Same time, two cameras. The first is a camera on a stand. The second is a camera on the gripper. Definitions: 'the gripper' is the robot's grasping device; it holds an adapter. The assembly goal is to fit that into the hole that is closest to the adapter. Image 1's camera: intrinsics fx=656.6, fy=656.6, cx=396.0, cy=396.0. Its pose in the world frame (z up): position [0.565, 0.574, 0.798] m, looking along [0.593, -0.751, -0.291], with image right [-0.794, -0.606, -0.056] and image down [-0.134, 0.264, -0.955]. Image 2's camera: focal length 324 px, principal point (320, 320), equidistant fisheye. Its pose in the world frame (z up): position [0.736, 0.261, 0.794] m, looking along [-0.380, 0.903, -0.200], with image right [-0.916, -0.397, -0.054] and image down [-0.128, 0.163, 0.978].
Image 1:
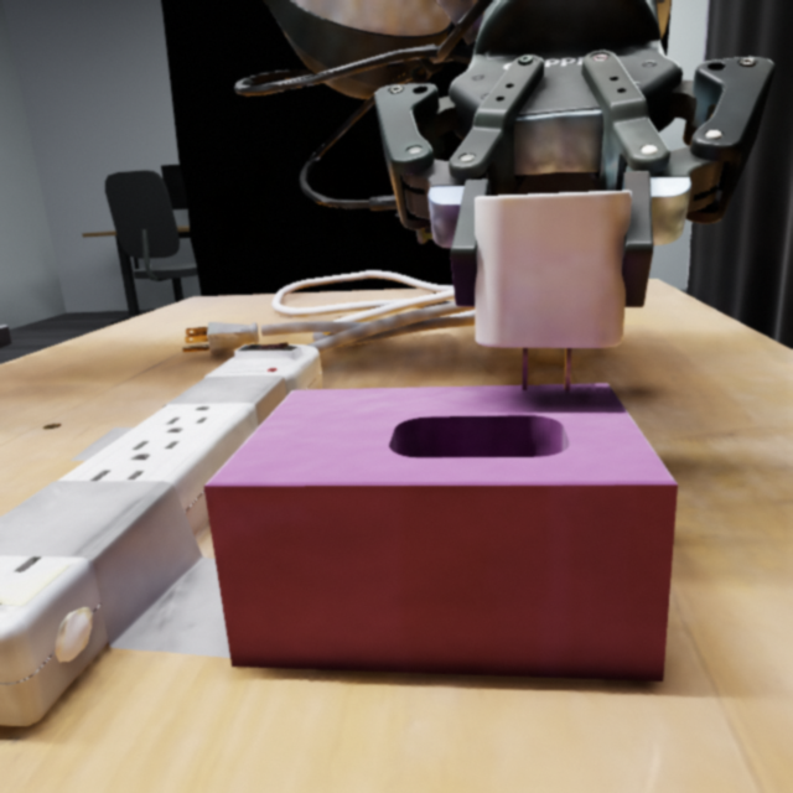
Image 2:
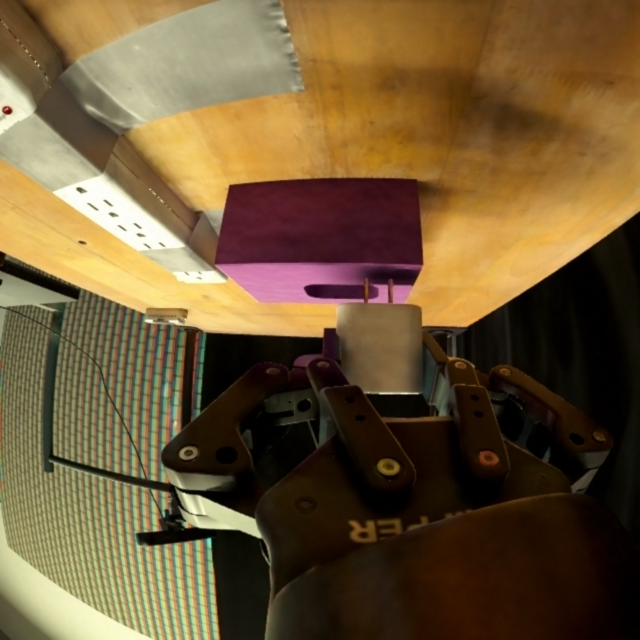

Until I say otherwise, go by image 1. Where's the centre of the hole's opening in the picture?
(477, 435)
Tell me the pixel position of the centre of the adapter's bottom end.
(545, 389)
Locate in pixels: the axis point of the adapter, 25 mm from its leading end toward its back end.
(547, 308)
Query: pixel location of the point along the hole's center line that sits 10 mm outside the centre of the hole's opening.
(476, 399)
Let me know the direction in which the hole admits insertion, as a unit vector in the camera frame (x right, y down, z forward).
[0.06, 0.96, 0.29]
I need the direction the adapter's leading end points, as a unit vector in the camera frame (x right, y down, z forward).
[0.04, 0.96, 0.29]
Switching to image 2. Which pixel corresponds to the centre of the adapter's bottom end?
(378, 279)
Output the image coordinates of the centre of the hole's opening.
(341, 292)
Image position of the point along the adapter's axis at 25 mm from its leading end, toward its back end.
(378, 327)
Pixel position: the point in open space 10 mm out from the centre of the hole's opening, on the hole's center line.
(341, 308)
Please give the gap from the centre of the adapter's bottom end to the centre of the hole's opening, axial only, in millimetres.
2.4
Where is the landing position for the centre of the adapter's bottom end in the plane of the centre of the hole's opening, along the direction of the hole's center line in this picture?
(378, 275)
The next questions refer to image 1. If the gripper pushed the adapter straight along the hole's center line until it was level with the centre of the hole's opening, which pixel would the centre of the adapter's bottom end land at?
(545, 396)
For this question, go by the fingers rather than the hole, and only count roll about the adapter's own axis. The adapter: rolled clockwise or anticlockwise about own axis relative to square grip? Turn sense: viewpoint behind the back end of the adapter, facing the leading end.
anticlockwise
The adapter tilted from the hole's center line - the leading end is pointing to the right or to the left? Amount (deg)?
1° left
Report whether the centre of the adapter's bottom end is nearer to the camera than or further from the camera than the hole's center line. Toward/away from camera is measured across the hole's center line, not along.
further
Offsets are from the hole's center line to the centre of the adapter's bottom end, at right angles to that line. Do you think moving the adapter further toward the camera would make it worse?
No
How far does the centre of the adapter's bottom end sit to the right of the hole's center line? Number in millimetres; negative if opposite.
19.1
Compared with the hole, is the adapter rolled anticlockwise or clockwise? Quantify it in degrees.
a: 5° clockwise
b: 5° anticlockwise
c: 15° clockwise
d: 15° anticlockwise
a
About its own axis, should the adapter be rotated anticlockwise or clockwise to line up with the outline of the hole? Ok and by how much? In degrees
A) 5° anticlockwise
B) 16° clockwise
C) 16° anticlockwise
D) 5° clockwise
A
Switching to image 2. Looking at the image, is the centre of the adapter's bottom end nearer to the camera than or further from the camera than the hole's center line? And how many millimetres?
33.2 mm nearer
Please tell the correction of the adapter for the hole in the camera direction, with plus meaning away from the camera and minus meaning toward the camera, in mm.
+33.2 mm
